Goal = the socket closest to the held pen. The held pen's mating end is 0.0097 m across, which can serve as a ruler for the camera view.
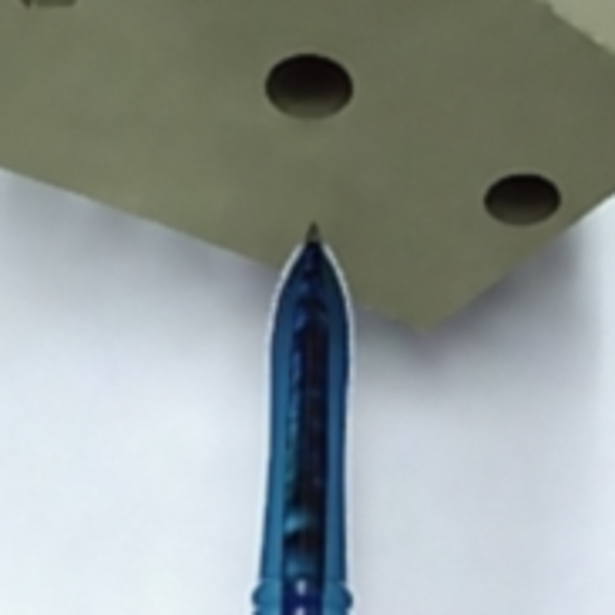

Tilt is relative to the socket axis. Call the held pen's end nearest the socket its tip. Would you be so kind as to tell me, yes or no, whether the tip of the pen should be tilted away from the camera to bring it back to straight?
No
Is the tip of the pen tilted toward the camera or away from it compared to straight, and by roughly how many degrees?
Away from the camera, 4°
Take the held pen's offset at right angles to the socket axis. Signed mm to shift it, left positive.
2 mm
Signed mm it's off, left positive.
-2 mm
